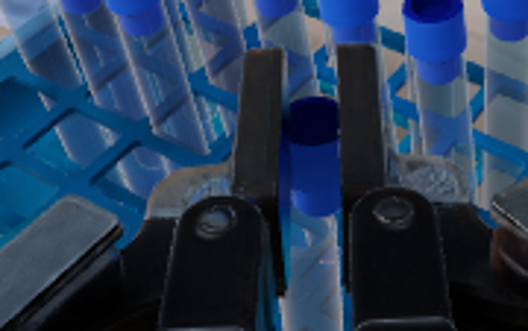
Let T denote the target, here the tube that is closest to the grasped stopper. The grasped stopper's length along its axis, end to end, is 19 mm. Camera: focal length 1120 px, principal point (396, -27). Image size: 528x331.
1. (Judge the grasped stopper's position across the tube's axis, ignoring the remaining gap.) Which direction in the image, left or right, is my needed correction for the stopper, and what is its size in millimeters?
Left, 3.4 mm
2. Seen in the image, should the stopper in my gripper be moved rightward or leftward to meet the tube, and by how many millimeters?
Leftward, 3.4 mm
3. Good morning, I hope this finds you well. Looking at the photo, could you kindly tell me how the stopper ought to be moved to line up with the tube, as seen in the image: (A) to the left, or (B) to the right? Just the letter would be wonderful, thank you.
A
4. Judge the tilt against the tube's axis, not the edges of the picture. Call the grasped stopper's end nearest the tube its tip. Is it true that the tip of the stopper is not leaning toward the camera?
No
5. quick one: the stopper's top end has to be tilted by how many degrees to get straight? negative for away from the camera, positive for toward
+4°
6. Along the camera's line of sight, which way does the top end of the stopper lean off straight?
Away from the camera
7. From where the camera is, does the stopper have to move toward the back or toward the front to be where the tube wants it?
front
